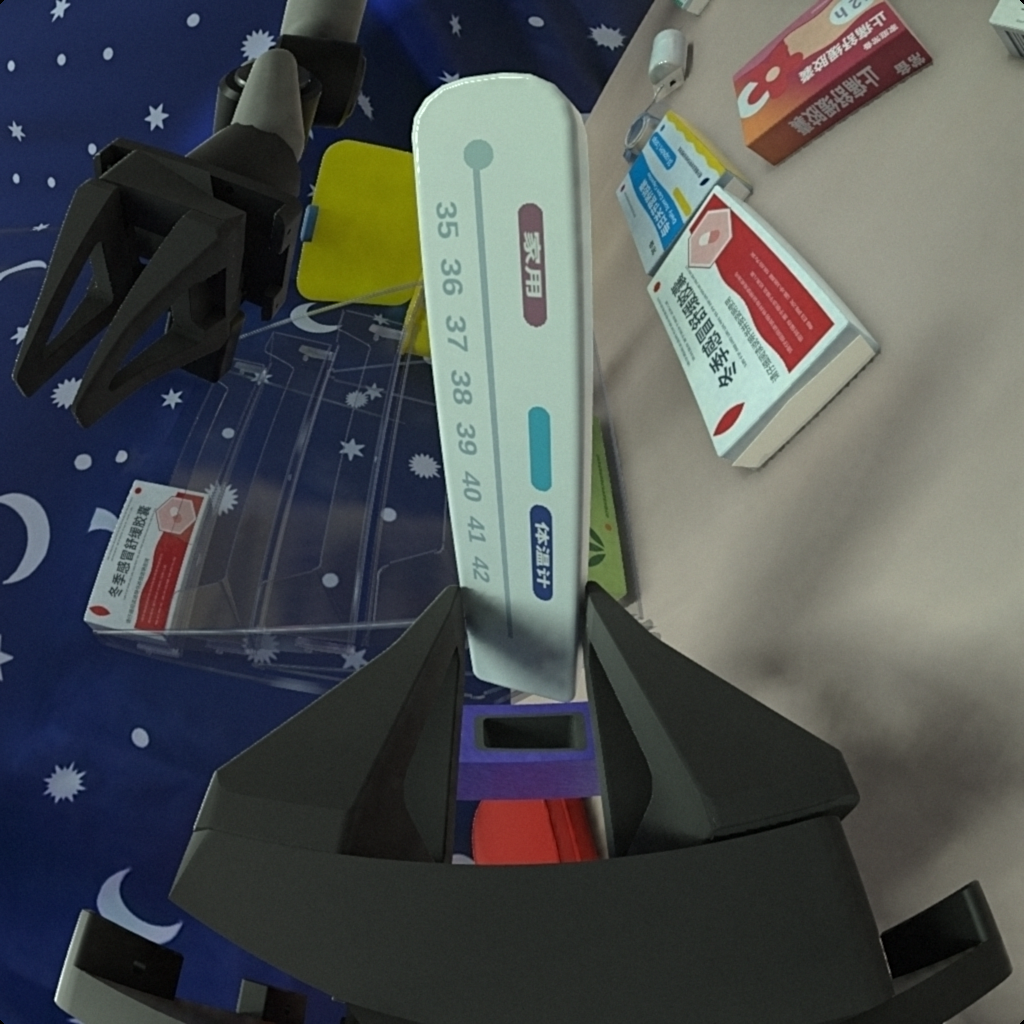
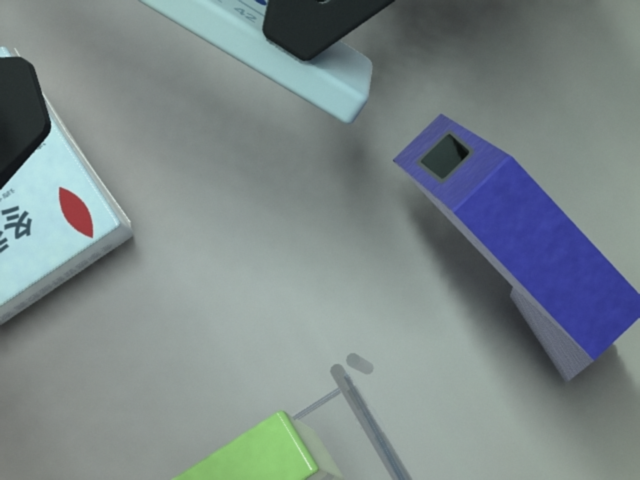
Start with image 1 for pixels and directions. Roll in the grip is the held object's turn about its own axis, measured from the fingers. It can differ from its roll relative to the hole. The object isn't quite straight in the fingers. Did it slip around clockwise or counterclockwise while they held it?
It slipped around clockwise, 19 degrees.

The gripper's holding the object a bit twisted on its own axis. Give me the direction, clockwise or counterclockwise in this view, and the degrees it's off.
Clockwise, 19°

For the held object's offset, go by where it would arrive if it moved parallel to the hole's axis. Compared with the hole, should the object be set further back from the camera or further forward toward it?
Further forward

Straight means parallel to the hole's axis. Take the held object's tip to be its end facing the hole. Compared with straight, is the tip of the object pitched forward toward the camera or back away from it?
The tip is pitched forward toward the camera.

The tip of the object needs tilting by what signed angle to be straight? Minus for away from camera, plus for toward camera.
-15°

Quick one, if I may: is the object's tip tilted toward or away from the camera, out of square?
Toward

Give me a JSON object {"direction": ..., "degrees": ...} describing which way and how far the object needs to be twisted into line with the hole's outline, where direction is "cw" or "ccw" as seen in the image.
{"direction": "ccw", "degrees": 19}

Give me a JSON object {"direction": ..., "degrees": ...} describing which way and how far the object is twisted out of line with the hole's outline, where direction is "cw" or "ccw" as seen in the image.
{"direction": "cw", "degrees": 19}

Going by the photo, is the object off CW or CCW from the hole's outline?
It's off 19° CW.
